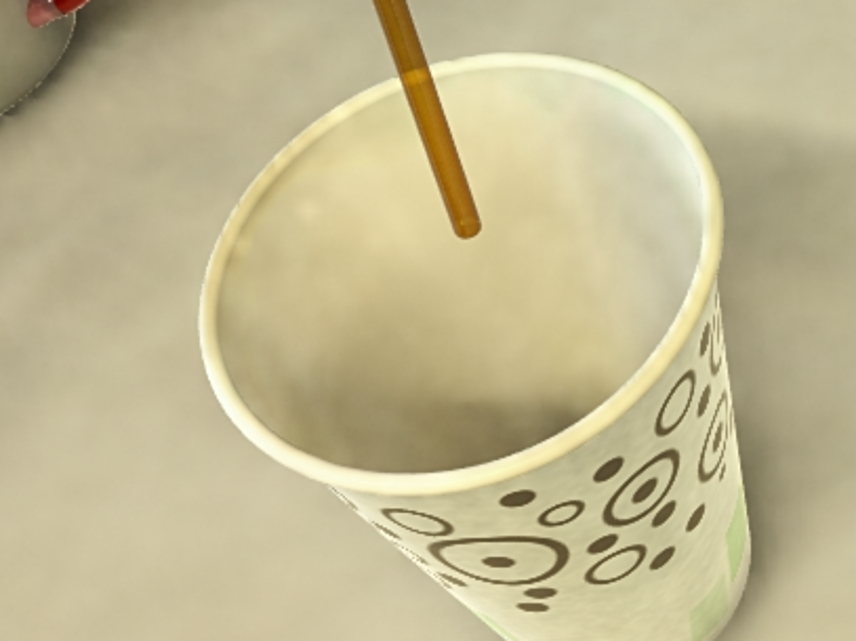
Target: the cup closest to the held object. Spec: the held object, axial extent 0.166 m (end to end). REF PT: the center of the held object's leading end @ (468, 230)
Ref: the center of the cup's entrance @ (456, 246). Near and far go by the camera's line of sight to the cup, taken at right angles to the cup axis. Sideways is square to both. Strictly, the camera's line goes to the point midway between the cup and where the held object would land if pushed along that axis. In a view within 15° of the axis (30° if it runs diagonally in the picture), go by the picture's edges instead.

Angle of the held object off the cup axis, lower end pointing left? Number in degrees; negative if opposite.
5
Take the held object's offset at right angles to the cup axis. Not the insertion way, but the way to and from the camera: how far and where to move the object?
3 mm farther from the camera
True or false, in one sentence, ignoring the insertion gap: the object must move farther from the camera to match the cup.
True, it must move farther from the camera.
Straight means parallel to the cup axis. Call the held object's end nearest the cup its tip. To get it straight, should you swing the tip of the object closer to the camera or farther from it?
farther
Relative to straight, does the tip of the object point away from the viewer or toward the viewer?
toward
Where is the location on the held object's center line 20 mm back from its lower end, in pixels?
(438, 142)
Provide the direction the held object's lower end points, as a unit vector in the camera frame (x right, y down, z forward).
[0.17, 0.75, 0.64]
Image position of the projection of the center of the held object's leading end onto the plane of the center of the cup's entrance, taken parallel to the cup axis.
(478, 251)
